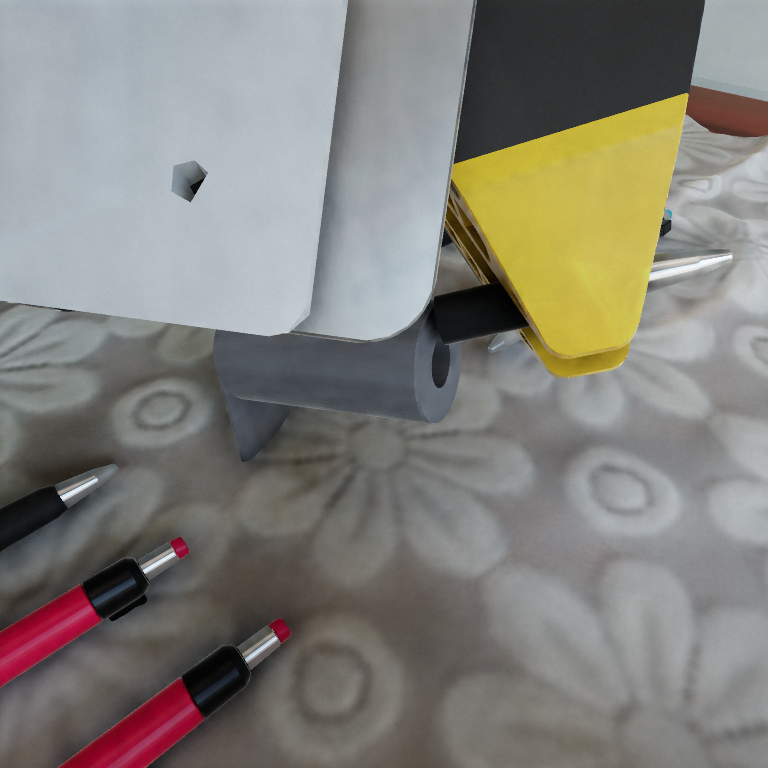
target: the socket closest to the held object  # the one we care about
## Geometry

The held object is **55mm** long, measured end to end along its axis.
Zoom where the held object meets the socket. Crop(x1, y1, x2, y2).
crop(340, 190, 590, 440)
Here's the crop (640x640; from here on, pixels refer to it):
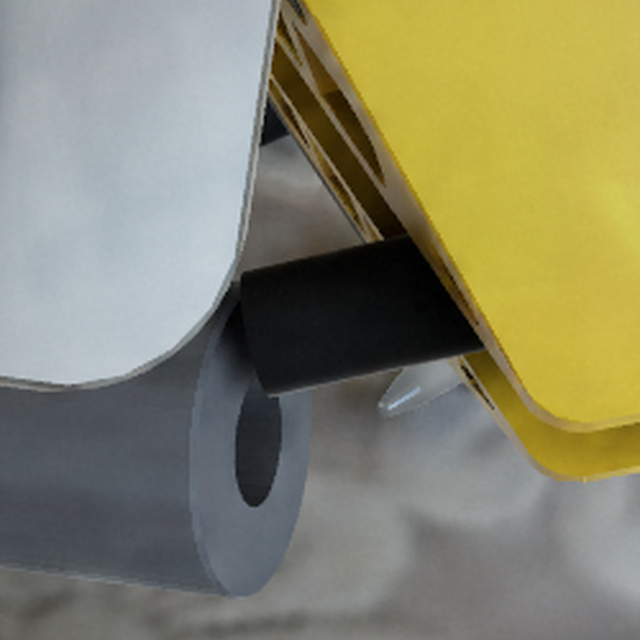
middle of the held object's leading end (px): (257, 334)
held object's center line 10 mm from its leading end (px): (376, 307)

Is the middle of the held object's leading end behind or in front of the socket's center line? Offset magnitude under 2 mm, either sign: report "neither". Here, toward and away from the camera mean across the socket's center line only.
in front
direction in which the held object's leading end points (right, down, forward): [-0.94, 0.19, 0.29]

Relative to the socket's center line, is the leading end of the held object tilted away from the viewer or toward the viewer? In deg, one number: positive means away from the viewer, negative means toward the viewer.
-11

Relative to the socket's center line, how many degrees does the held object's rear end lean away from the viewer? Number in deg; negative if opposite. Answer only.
11
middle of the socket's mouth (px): (259, 441)
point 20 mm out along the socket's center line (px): (484, 459)

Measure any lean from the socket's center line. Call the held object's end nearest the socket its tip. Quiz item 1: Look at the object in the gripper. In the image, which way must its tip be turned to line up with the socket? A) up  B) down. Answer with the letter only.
A

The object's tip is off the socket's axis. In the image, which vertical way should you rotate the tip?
Up
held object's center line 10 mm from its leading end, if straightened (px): (374, 339)

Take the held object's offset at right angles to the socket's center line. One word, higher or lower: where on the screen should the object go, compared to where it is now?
lower

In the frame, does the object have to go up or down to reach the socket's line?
It has to go down in the frame.
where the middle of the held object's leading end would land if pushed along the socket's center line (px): (233, 333)
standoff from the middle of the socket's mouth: 2.2 mm
